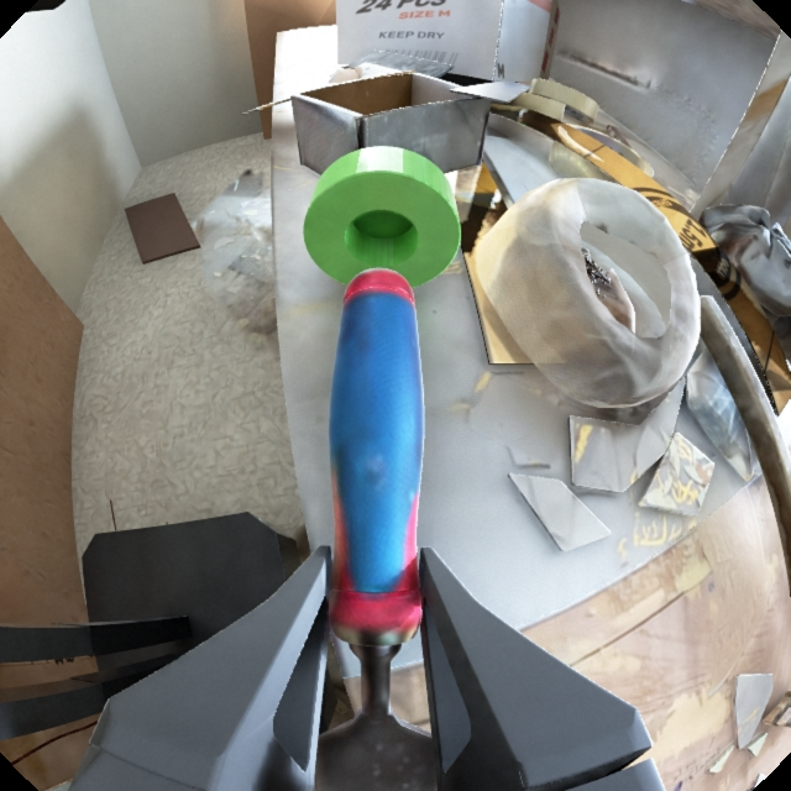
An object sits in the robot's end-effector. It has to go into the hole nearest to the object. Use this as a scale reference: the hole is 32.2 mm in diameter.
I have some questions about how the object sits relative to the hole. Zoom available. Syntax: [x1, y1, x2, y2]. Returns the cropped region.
[210, 170, 590, 550]
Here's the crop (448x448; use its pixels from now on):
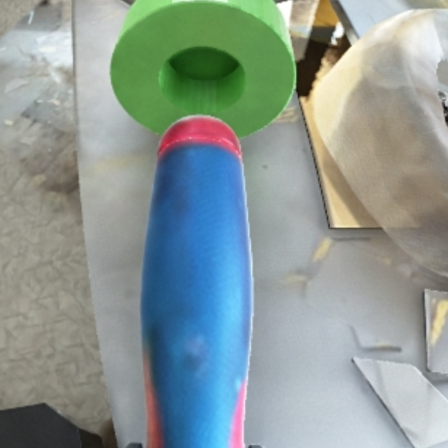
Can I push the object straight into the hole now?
Not yet. Tilt the object's back end 4° nearer to the camera, pivoting on its leading end. Then push it straight in.
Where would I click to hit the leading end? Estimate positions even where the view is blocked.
[199, 135]
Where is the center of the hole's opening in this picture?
[202, 81]
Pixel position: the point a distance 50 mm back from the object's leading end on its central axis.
[196, 281]
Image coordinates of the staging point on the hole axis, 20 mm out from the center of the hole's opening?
[200, 117]
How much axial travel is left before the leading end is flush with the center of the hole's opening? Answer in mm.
29.9 mm
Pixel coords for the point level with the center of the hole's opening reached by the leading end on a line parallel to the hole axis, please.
[203, 78]
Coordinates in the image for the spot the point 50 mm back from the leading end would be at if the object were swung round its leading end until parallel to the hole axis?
[193, 276]
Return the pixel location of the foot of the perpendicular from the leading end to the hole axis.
[199, 138]
